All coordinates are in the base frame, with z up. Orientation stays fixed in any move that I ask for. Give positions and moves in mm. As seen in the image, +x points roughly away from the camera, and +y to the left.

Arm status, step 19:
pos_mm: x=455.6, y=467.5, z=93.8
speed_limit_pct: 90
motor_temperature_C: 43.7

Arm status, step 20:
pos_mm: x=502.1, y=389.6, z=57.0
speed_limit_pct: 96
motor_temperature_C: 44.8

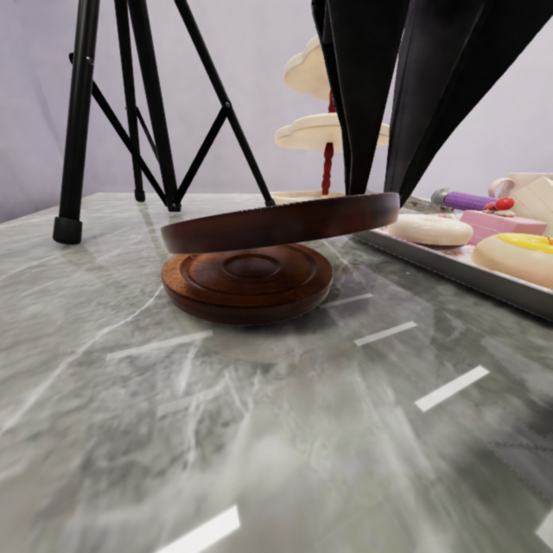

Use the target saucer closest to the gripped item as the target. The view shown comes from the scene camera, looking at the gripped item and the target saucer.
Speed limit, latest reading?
96%
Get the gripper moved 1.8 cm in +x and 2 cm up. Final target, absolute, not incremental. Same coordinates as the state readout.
x=520.1, y=389.6, z=77.0
